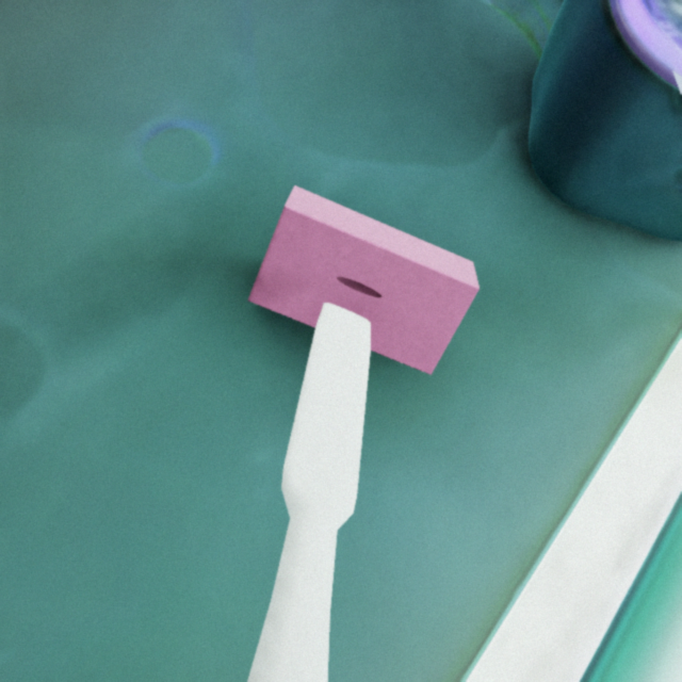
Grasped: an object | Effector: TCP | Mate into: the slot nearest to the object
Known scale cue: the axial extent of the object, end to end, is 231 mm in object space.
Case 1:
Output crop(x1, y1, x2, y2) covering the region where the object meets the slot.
crop(220, 190, 460, 430)
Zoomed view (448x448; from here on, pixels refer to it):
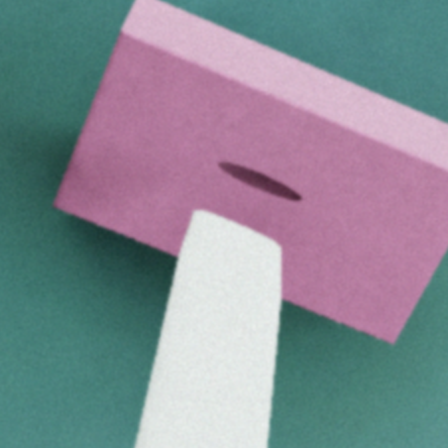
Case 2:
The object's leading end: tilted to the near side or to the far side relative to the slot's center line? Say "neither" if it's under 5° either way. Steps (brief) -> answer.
Leading end at [238, 226]
50 mm back along its center line: [216, 368]
If it were straight, that would be at [214, 376]
The difference has a component of 7.3 px to the near side
At about 6.01 px/mm, that's 7.3 / 6.01 = 1.2 mm
Its back end leans asin(1.2 / 50) = 1° that way, so its leading end points to the far side
So: neither
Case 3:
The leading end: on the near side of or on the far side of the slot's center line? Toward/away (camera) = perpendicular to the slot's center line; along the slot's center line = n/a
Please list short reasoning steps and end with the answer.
Leading end at [238, 226], slot at [259, 181]
Gap along the axis ≈ 35.2 mm
Pushed straight in, it lands at [249, 150]
Its miss has a component of 28.8 px to the near side
Scale that way ≈ 4.63 px/mm
Offset = 28.8 / 4.63 = 6.2 mm
So: near side
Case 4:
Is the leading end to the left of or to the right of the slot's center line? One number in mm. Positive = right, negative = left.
-2.9
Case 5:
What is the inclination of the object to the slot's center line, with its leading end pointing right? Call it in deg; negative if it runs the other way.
0
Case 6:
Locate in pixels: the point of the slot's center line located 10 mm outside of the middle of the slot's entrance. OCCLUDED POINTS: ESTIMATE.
[257, 201]
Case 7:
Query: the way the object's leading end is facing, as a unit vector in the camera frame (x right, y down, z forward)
[0.07, -0.44, 0.89]
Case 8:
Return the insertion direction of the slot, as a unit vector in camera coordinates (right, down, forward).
[0.07, -0.46, 0.88]
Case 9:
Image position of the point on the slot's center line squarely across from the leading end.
[249, 259]
